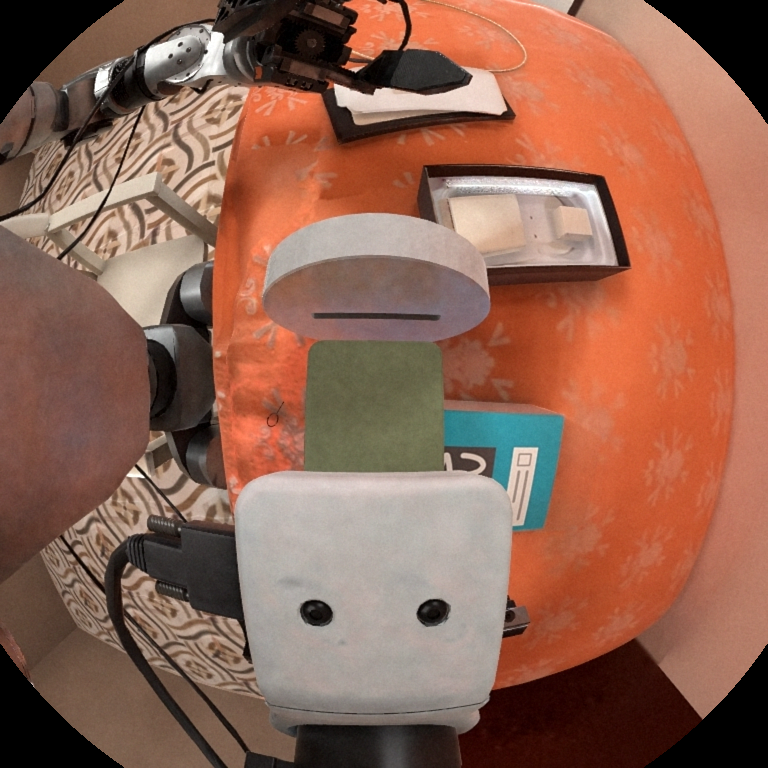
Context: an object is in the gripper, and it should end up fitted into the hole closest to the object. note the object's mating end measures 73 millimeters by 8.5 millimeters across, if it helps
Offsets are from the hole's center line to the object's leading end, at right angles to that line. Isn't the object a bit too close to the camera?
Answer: Yes
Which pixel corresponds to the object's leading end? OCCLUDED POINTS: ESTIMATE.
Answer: (375, 341)
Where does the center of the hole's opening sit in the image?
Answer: (375, 316)
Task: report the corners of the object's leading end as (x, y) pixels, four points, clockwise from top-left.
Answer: (314, 339), (436, 340), (433, 344), (316, 343)
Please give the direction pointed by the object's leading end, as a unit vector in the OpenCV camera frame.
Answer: [0.01, -0.98, 0.17]
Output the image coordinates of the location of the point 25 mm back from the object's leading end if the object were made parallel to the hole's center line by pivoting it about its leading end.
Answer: (374, 386)
